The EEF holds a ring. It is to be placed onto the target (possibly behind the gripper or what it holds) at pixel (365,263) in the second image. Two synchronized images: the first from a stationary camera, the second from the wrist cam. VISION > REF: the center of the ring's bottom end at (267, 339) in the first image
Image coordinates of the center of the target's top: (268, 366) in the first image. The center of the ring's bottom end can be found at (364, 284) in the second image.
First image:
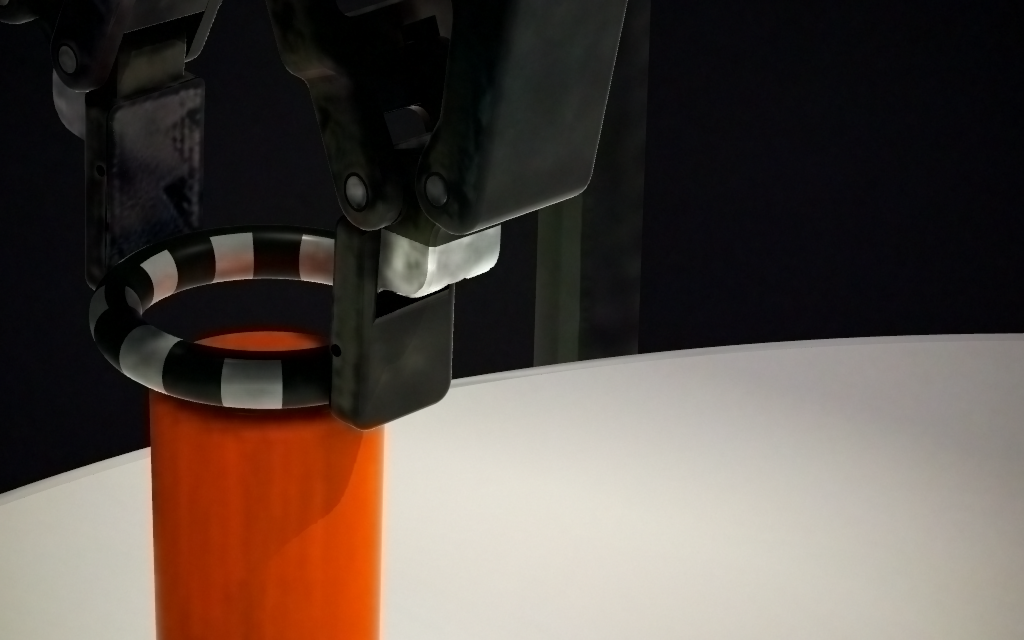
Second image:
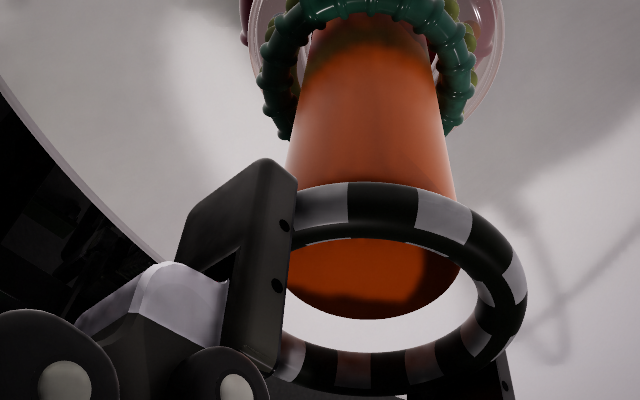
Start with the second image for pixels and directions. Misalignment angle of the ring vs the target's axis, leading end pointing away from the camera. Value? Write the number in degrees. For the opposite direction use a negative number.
-4
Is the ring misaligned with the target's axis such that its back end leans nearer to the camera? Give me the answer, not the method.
no
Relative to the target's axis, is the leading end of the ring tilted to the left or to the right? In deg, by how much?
0°
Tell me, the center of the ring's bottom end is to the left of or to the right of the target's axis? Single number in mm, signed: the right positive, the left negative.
0
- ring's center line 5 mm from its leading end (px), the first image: (267, 312)
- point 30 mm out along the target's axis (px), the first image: (267, 200)
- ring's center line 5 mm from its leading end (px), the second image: (364, 305)
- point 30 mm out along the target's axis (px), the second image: (364, 393)
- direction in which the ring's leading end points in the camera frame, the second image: [0.06, -0.69, 0.72]
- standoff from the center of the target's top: 5 mm
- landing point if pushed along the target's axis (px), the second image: (364, 265)
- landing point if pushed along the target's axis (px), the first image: (267, 367)
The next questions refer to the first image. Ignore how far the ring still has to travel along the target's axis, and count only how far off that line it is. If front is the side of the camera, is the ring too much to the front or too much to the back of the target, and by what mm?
Too much to the front, 1 mm.
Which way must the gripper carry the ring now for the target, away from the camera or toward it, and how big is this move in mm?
Away from the camera, 1 mm.
